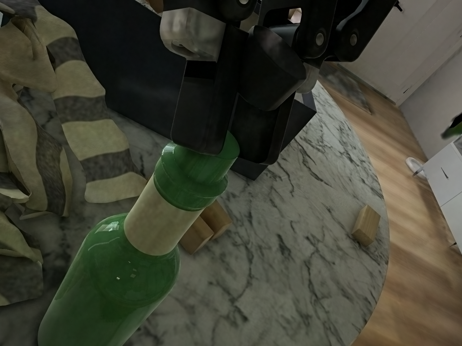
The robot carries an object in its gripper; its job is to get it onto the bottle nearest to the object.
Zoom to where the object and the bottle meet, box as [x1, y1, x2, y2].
[150, 0, 350, 200]
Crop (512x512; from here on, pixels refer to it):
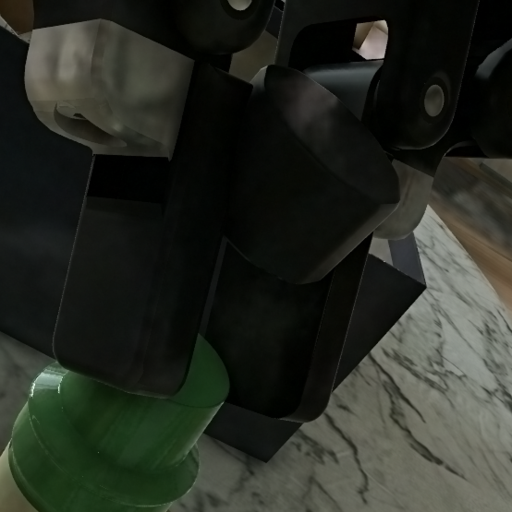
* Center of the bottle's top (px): (168, 354)
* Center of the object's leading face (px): (256, 217)
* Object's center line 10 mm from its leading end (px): (309, 161)
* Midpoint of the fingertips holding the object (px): (189, 394)
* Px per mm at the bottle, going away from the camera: 3.8
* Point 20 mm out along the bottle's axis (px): (246, 242)
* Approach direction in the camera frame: [-0.51, 0.65, 0.56]
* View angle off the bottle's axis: 59°
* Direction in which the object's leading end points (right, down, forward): [-0.61, 0.54, 0.59]
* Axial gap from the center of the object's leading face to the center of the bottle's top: 22.2 mm
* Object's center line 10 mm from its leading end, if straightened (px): (301, 152)
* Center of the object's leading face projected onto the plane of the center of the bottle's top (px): (170, 340)
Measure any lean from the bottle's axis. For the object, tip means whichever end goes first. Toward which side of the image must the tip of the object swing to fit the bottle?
Right
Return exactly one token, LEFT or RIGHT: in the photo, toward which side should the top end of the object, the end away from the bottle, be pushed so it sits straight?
LEFT
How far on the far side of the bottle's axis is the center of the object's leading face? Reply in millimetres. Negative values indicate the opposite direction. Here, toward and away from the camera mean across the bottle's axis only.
3.3
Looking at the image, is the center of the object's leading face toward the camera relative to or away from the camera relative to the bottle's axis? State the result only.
Away
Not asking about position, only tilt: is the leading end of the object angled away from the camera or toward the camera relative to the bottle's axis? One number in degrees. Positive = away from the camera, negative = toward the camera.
3
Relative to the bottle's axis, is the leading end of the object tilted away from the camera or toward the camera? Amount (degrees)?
Away, 3°
